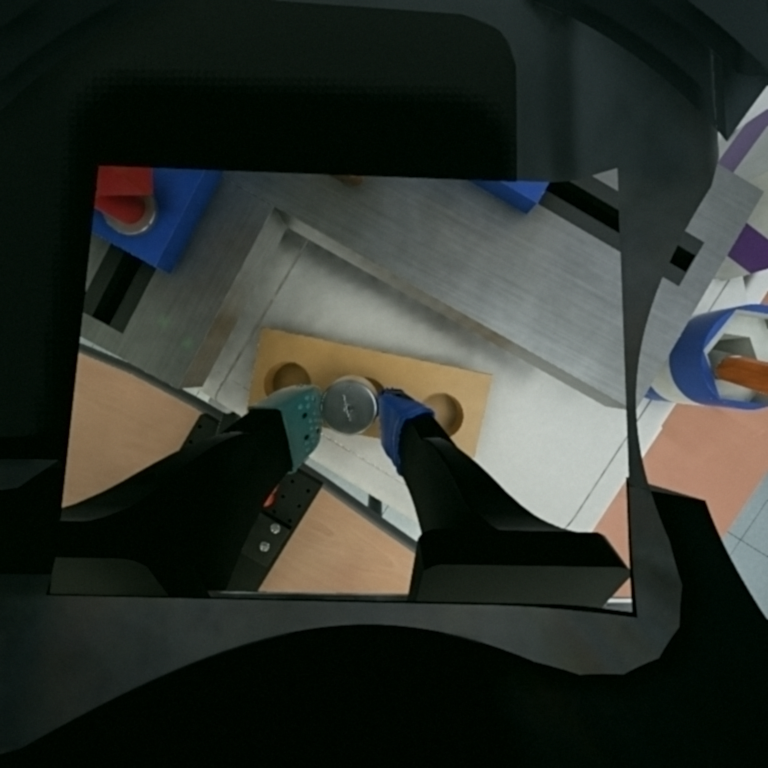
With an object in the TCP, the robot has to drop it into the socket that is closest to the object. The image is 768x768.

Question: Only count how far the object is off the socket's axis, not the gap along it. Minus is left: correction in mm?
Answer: 4 mm
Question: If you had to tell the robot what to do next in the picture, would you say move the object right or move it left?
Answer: I'd say move it right.
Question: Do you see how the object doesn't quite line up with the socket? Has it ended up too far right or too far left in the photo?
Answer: It's ended up too far left.
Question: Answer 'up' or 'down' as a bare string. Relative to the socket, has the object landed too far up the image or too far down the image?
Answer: up
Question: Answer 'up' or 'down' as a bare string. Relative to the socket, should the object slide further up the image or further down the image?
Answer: down
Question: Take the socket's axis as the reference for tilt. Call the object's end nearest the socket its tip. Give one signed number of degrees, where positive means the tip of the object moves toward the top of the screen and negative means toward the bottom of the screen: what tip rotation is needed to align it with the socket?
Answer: -6
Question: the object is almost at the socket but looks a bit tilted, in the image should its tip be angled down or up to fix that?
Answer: its tip should be angled down.
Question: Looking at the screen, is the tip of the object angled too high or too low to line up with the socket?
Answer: Too high
